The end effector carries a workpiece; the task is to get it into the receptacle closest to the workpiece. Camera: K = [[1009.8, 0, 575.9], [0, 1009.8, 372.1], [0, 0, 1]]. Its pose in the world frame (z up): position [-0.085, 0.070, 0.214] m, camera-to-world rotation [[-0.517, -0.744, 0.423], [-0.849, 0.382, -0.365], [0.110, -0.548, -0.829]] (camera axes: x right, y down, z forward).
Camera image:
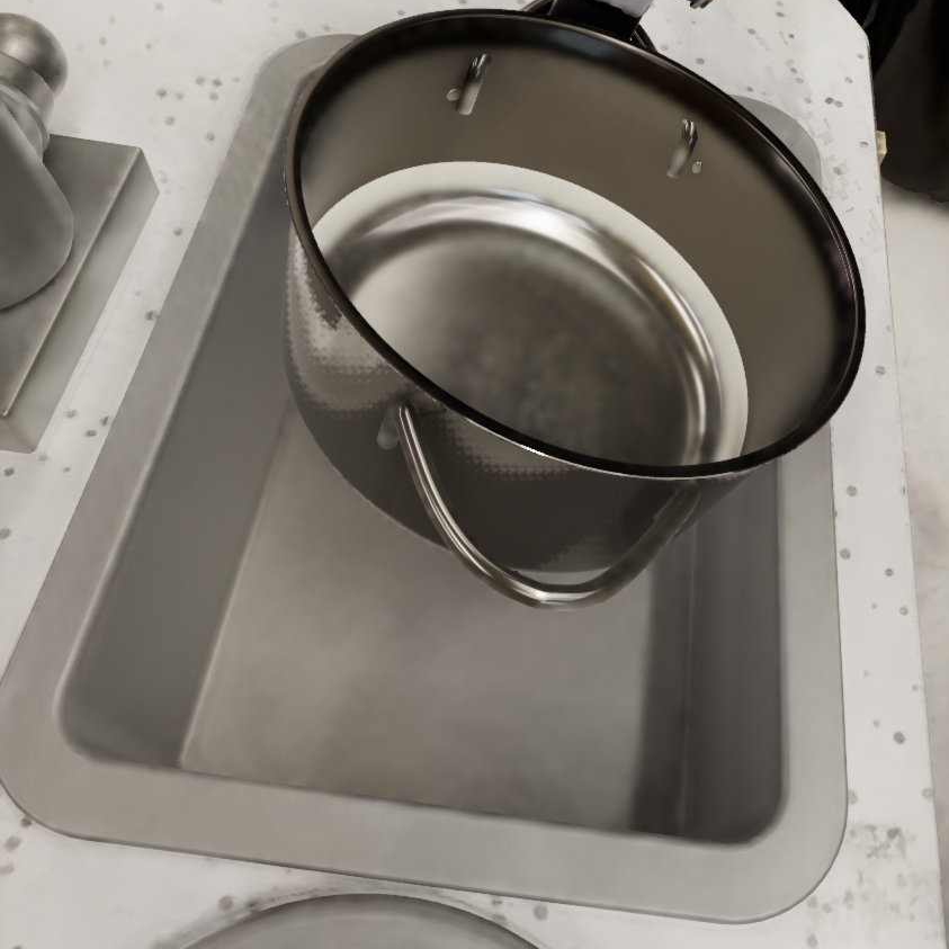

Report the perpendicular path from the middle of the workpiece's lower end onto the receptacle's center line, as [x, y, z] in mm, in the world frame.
[11.4, -1.7, 0.0]
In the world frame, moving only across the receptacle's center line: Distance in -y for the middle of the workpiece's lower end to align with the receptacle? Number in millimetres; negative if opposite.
1.7
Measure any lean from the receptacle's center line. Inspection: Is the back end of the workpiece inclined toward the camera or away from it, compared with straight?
The back end is inclined 4° away from the camera.
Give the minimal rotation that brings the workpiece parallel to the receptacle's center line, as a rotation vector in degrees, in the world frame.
[-13, 4, 0]
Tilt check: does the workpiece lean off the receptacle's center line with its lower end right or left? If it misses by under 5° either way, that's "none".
left
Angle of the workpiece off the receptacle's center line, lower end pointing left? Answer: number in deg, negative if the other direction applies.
14
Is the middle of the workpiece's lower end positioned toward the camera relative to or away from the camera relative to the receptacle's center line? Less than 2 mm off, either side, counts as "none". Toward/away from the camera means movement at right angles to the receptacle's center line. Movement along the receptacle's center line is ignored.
toward
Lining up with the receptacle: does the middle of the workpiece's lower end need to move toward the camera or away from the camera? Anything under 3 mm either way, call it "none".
away
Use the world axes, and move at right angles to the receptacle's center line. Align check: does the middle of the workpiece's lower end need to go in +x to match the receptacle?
yes
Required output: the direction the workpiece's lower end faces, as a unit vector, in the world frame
[0.08, 0.23, -0.97]
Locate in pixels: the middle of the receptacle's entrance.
[495, 366]
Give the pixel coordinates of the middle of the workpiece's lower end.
[513, 372]
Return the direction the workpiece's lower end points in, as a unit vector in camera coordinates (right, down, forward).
[-0.34, 0.56, 0.75]
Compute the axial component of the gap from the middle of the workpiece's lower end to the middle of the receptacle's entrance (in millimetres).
13.7 mm
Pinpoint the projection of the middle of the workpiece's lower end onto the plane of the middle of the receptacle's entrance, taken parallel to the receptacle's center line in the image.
[510, 400]
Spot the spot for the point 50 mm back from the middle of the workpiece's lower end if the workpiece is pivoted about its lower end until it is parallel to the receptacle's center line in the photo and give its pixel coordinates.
[527, 245]
